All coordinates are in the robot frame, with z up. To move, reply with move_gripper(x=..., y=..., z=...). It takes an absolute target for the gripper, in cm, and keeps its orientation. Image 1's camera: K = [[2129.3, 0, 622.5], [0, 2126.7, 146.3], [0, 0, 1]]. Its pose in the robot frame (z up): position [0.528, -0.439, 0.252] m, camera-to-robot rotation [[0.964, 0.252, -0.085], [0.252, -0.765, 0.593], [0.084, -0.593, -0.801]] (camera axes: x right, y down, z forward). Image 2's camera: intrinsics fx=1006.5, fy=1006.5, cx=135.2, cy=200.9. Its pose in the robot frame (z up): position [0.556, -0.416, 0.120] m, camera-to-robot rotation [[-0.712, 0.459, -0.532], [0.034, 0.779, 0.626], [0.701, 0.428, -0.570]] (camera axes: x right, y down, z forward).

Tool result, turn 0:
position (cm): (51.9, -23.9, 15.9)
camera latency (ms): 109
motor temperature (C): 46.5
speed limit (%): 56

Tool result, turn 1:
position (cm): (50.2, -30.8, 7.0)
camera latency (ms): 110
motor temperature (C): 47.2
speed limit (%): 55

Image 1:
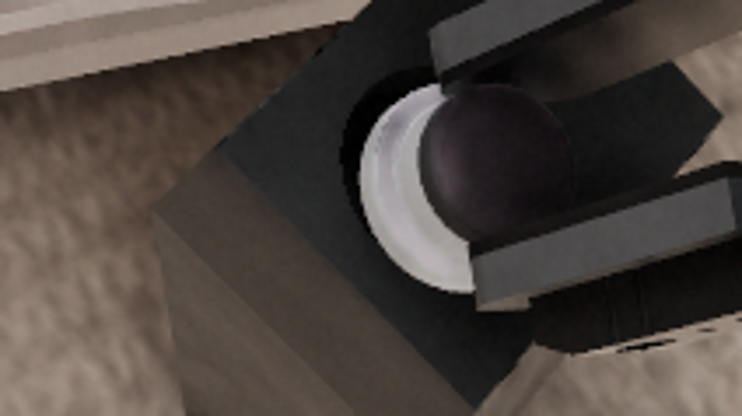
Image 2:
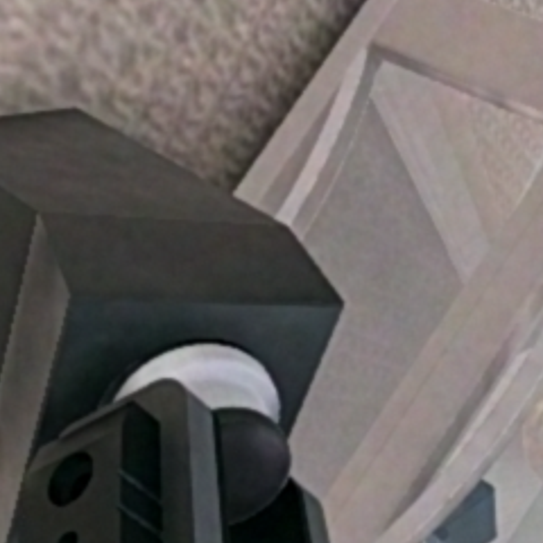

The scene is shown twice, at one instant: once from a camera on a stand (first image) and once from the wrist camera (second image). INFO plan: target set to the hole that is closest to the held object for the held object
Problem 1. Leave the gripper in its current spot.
move_gripper(x=50.2, y=-30.8, z=7.0)
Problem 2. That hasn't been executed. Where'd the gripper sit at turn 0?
(51.9, -23.9, 15.9)
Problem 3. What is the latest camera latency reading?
110 ms
